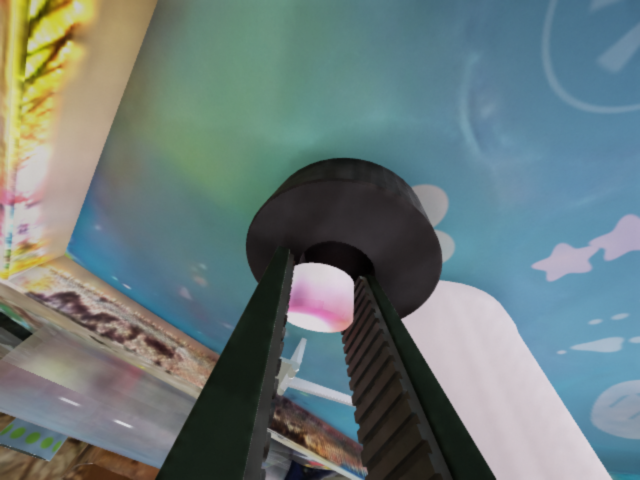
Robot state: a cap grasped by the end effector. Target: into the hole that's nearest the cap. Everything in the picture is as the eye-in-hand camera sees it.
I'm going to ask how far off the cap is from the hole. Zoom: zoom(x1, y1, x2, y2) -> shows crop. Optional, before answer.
zoom(230, 200, 390, 360)
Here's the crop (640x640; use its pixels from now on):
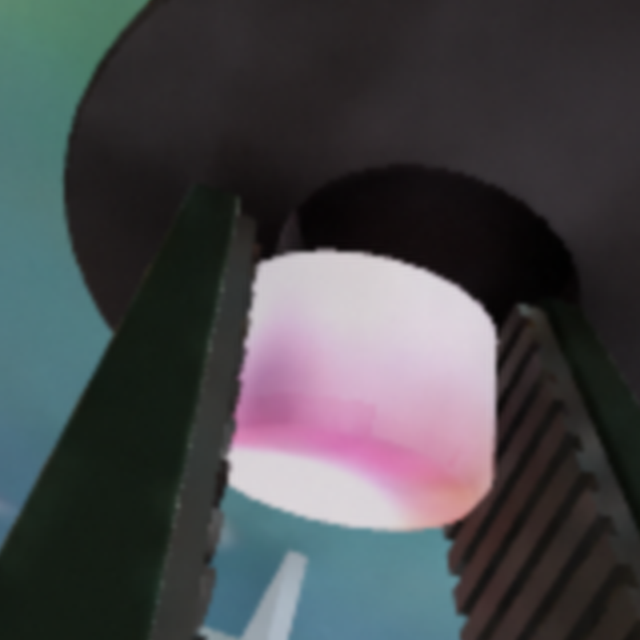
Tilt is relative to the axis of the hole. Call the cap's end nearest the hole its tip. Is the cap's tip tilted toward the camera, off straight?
Yes.
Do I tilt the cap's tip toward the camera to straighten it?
No.
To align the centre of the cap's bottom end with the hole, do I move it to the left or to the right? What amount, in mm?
6 mm right
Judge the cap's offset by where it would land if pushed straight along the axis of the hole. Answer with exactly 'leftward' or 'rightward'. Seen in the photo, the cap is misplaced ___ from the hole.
leftward
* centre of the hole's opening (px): (425, 291)
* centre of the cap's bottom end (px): (363, 327)
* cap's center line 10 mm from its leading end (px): (348, 421)
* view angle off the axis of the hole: 43.6 degrees
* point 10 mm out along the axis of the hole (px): (413, 361)
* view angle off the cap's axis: 61.3 degrees
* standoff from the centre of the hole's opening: 6 mm
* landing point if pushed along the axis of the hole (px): (373, 284)
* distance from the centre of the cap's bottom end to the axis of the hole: 6 mm
